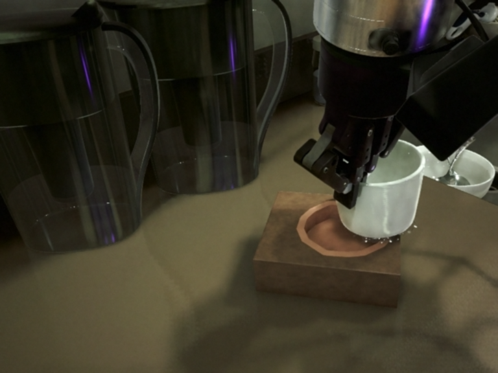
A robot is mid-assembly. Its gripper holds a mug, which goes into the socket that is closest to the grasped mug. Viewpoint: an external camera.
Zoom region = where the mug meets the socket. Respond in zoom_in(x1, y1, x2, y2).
zoom_in(248, 70, 498, 320)
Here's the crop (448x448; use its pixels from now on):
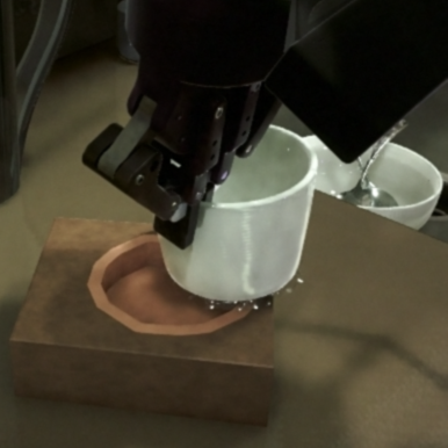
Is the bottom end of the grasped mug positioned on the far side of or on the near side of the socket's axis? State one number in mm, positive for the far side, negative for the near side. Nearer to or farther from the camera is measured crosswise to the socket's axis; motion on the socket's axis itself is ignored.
+10.3
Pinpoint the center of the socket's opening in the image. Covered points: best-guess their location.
[170, 281]
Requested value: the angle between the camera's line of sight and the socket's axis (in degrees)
53 degrees
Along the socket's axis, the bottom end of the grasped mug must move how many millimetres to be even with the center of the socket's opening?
6.0 mm
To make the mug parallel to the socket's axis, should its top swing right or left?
Right
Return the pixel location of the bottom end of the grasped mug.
[229, 265]
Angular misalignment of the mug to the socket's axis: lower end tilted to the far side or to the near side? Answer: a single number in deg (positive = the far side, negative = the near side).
+2
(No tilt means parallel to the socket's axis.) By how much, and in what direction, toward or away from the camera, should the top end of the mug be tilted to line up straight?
2° away from the camera
